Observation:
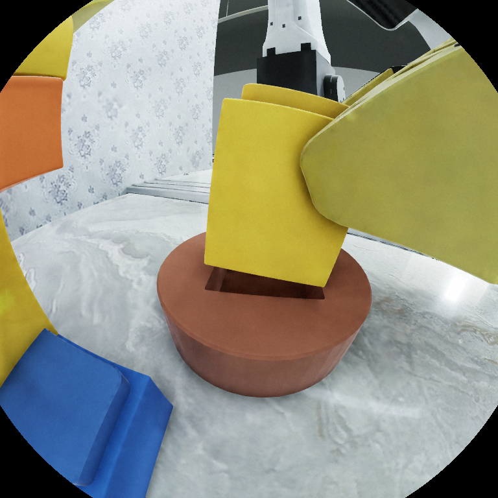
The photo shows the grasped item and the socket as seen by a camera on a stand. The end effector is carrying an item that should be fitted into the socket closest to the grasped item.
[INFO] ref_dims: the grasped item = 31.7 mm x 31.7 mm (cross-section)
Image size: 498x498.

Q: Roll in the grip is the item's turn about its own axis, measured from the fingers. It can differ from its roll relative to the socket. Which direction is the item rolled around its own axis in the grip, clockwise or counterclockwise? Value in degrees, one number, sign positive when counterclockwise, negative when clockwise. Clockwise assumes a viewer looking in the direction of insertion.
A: 0.6
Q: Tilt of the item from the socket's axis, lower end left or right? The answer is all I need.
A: Left
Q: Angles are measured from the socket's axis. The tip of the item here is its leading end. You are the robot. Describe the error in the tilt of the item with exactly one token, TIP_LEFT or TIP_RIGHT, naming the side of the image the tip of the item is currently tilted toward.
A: TIP_LEFT
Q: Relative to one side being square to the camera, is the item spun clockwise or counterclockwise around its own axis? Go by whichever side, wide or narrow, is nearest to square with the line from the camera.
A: Counterclockwise
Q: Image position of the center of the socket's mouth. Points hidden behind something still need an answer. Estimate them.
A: (266, 263)
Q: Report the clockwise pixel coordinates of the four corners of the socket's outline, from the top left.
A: (227, 238), (308, 244), (325, 299), (203, 289)
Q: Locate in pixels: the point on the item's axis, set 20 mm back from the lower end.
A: (281, 185)
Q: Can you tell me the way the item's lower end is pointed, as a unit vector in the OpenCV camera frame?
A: [-0.16, 0.86, 0.48]
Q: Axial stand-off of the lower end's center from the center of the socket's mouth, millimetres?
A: 6 mm
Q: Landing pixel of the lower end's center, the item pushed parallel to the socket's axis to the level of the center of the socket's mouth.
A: (266, 262)
